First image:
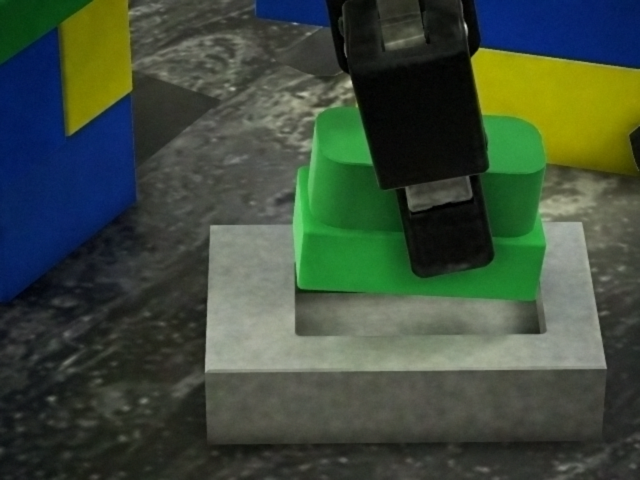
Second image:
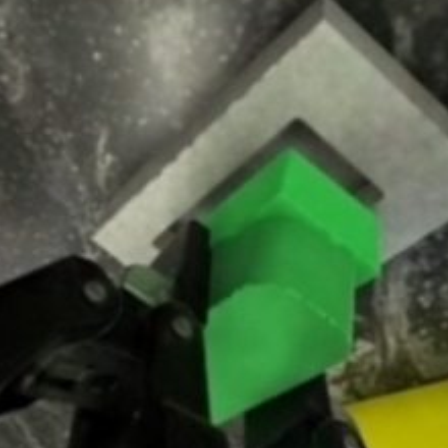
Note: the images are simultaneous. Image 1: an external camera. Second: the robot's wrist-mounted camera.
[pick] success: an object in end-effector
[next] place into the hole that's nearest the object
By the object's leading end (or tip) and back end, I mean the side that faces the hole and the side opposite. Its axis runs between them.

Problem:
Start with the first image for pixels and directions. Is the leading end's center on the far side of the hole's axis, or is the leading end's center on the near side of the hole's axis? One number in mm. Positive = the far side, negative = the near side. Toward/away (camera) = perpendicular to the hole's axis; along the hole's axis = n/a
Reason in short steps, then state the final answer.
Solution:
The first image: leading end at [412, 261], hole at [418, 296]
The second image: leading end at [256, 242], hole at [260, 220]
Let g be the gap along the axis, d the offset away from the first image's camera, and s the offset to the right in the first image
s ≈ -1.7 mm
In the first image it looks 9.2 mm out along the axis: 0.81 g + 0.59 d = 9.2
In the second image it looks 0.0 mm across the axis (right is positive): 0.78 d - 0.62 s = 0.0
Solving: g = 12.3 mm, d = -1.4 mm
Answer: -1.4

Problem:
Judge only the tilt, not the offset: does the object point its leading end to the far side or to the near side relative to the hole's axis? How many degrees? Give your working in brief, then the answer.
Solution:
If it were straight, the object would be seen about 54° from end-on
It's seen about 56° from end-on
Its back end leans 56 - 54 = 2° to the far side, so its leading end points to the near side
Answer: near side, 2 deg

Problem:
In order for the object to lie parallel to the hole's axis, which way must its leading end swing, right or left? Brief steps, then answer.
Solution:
Leading end at [412, 261]
10 mm back along its center line: [417, 230]
If it were straight, that would be at [413, 230]
The difference has a component of 3.8 px right
At about 3.79 px/mm, that's 3.8 / 3.79 = 1.0 mm
Its back end leans asin(1.0 / 10) = 6° that way, so its leading end points left
Answer: right

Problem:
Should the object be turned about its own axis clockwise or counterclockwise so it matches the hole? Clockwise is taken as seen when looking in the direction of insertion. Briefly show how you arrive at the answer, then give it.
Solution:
Across its leading end, its midline runs from [294, 255] to [529, 267]
Matched to the hole, that would run from [294, 252] to [530, 270]
So it's rolled about 2° counterclockwise
Answer: clockwise
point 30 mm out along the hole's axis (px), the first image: [420, 204]
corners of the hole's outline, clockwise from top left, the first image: [294, 259], [536, 257], [547, 334], [295, 336]
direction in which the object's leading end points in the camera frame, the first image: [-0.10, 0.82, 0.56]
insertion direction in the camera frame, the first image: [0.00, 0.82, 0.58]
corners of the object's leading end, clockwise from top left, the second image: [151, 261], [289, 145], [381, 219], [229, 318]
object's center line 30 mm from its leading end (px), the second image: [234, 332]
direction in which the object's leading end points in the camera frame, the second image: [0.24, -0.51, 0.83]
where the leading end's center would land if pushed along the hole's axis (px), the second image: [261, 215]
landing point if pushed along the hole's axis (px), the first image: [411, 299]

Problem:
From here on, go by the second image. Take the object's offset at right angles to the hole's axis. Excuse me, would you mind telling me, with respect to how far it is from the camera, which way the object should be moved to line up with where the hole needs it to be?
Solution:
Farther from the camera
